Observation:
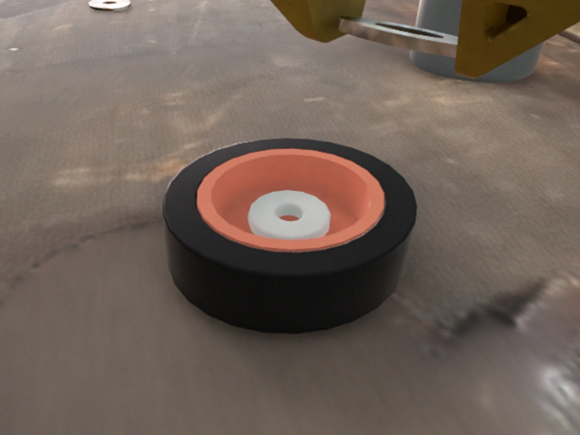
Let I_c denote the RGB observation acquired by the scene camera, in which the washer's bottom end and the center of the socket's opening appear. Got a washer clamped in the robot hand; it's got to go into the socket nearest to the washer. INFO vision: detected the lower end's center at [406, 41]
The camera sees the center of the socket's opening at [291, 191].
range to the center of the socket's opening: 14.5 cm
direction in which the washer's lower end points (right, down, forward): [-0.17, 0.89, 0.42]
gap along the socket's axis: 50 mm
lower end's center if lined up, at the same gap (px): [302, 4]
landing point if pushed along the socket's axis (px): [368, 251]
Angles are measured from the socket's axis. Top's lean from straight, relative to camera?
10° away from the camera.
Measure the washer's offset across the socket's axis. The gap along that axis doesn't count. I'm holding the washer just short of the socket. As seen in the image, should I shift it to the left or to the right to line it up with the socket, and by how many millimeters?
To the left, 22 mm
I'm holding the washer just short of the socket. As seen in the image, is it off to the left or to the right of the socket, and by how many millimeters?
To the right, 22 mm
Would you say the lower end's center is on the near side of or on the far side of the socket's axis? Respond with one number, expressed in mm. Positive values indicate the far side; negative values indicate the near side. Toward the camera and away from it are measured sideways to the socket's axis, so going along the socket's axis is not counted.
-23
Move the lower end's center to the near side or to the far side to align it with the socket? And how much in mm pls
far side, 23 mm
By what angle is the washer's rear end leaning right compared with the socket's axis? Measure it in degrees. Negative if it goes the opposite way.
6
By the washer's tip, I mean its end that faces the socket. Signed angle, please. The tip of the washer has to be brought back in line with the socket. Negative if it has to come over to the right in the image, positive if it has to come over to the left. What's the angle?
-6°
